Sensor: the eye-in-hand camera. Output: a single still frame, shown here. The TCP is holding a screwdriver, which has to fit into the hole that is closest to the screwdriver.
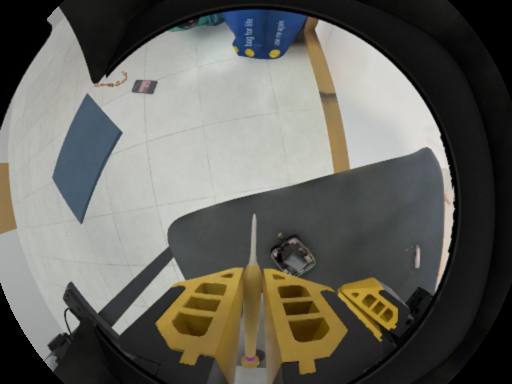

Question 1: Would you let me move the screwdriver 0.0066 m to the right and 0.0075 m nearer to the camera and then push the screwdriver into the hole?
No. That move goes the wrong way. Tilt the screwdriver's back end 9° to the left and 6° further from the camera, pivoting on its leading end. Move the screwdriver 0.0066 m to the right and 0.0075 m further from the camera. Then guide it straight in.
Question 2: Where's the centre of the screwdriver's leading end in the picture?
[250, 362]
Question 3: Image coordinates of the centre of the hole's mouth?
[256, 355]
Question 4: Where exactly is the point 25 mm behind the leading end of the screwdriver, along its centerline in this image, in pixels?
[250, 348]
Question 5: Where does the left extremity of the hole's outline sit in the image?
[247, 357]
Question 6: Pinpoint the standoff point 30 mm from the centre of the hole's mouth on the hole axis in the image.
[250, 336]
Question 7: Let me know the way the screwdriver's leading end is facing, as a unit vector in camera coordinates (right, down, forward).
[-0.03, 0.98, 0.19]
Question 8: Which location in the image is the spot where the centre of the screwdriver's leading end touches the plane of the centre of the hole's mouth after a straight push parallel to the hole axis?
[250, 364]
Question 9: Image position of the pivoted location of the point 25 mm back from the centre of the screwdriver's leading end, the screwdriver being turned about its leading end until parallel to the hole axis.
[244, 346]
